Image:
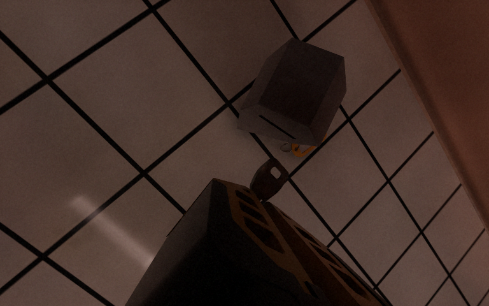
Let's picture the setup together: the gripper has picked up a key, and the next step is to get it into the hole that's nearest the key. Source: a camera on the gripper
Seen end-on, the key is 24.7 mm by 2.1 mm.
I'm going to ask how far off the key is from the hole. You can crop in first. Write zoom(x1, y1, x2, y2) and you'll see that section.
zoom(220, 60, 370, 210)
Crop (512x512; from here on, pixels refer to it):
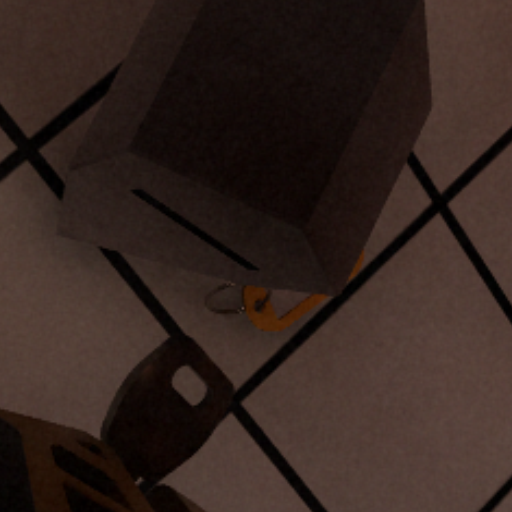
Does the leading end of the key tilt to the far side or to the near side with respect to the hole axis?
Far side
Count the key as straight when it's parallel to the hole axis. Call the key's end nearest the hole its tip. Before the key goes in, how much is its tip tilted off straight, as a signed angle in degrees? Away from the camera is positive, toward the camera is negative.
+3.1°
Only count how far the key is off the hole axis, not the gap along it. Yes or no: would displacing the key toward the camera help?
Yes
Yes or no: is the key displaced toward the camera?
No
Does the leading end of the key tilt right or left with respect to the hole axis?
Right
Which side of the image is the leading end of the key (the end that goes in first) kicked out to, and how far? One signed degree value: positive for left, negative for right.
-12.6°
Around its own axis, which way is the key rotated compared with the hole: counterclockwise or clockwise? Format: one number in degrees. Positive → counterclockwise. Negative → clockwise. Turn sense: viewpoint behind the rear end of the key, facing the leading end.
-16.6
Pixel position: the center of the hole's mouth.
(197, 231)
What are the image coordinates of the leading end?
(211, 360)
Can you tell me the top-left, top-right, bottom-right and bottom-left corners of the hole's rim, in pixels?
(128, 190), (140, 188), (262, 270), (247, 269)
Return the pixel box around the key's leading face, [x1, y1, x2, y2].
[179, 326, 239, 390]
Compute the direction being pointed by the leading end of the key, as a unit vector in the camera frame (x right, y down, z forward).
[0.64, -0.76, 0.06]
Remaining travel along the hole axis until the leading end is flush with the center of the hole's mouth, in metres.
0.0174 m
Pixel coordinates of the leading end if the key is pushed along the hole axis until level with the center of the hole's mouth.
(255, 270)
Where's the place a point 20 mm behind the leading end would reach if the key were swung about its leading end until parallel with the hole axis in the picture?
(158, 465)
